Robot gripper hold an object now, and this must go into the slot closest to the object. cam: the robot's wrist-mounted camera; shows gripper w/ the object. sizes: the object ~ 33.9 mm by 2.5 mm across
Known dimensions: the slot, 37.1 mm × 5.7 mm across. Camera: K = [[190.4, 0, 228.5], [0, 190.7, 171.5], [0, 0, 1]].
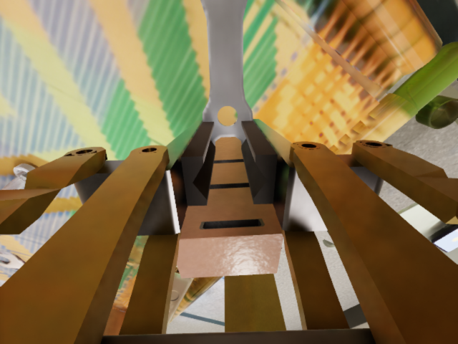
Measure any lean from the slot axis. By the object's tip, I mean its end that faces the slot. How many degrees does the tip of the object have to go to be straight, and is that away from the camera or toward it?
3°, away from the camera
